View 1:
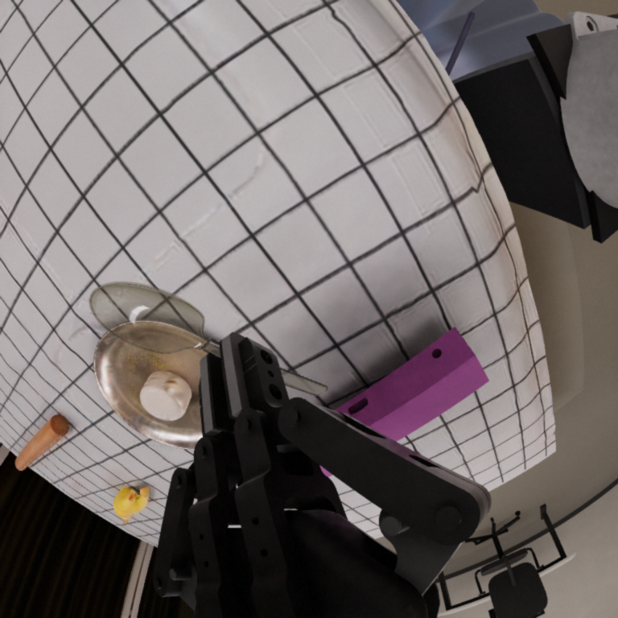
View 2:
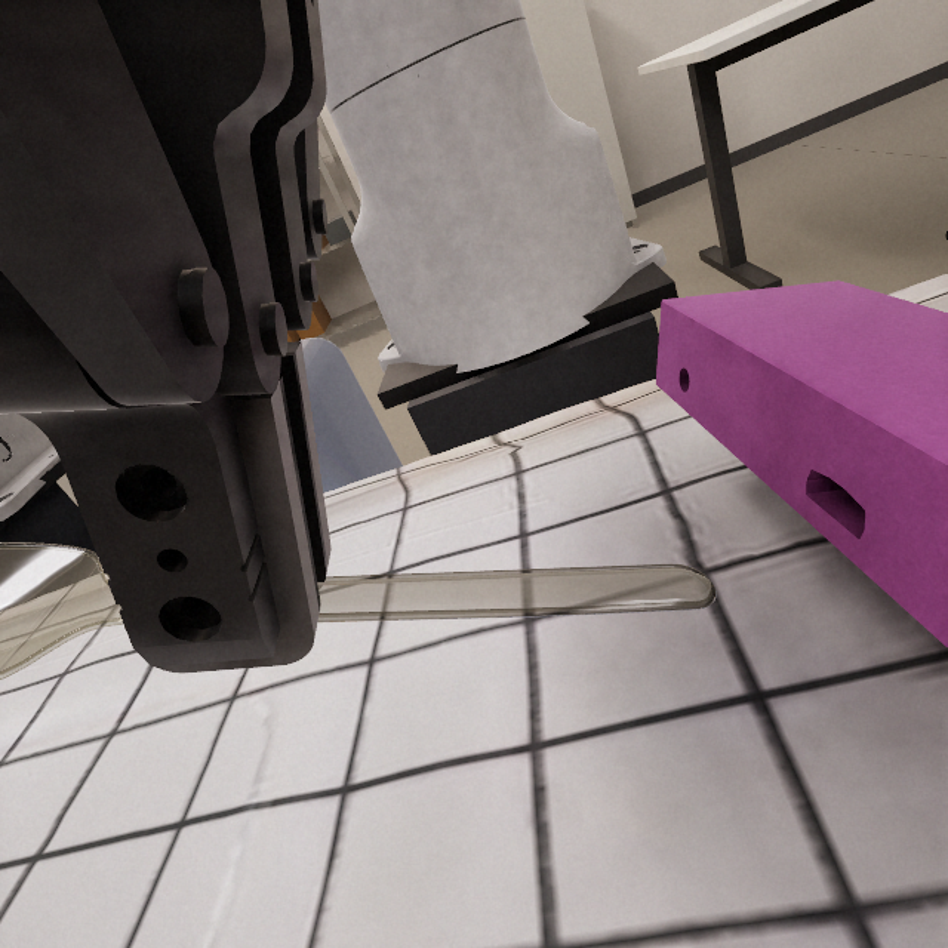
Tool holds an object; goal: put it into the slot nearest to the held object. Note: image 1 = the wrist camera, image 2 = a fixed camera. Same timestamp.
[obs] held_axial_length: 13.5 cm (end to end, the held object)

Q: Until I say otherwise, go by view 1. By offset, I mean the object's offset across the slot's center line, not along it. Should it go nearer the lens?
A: Yes
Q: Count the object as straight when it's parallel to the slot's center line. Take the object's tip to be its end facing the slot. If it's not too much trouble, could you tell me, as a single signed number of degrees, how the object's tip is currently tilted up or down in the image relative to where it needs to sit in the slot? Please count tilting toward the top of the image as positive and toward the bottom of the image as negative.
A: +3°
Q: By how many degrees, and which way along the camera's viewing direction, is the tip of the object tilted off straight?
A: 5° away from the camera
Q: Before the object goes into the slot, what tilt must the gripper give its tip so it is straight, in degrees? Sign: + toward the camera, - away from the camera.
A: +5°
